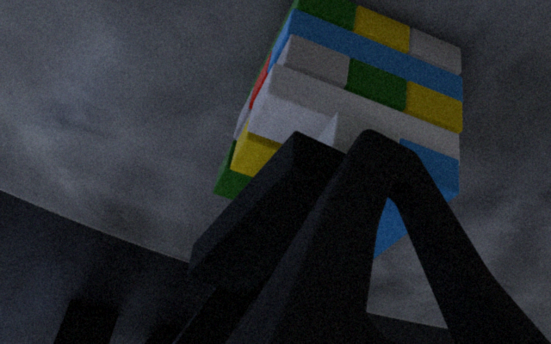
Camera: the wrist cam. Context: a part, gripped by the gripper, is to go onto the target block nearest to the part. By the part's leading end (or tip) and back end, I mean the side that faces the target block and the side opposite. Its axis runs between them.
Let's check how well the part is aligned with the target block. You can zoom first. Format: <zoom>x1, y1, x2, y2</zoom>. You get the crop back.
<zoom>130, 20, 370, 260</zoom>
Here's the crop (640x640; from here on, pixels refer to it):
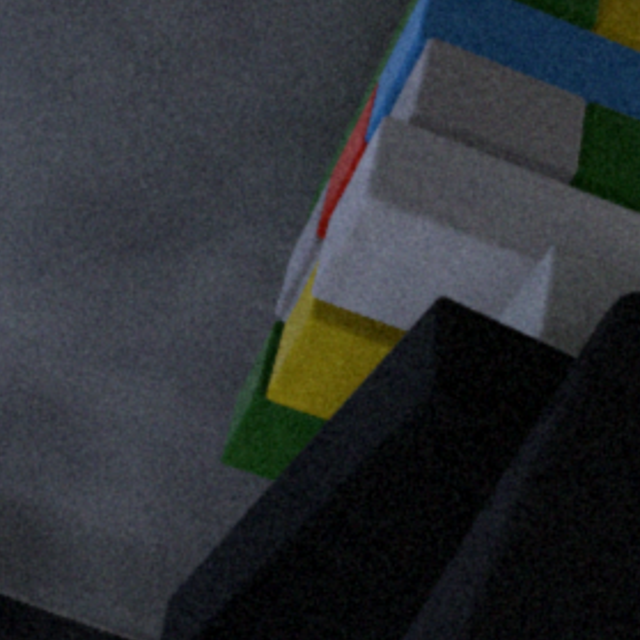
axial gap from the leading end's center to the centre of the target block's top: 18 mm
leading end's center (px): (365, 496)
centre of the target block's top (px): (357, 385)
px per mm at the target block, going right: 9.9
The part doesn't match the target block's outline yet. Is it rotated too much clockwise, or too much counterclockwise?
It's rotated too much clockwise.
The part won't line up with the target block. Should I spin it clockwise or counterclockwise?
Spin it 10° counterclockwise.
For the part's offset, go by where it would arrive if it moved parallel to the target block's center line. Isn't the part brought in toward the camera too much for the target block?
Yes
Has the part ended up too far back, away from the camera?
No
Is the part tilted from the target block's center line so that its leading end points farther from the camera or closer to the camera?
farther
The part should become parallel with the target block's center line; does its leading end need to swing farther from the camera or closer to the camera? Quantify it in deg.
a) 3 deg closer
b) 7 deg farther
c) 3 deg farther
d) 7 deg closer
d
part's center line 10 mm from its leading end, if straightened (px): (345, 594)
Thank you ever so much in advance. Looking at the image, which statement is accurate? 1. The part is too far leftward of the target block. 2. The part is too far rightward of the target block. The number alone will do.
2
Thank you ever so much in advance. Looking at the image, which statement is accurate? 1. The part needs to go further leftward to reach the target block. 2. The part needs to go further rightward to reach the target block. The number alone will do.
1
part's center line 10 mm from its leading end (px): (358, 589)
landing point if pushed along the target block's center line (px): (398, 341)
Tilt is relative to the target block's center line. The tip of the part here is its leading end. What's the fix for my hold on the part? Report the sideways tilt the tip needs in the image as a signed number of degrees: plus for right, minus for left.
5°
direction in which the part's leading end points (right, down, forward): [0.05, -0.75, 0.66]
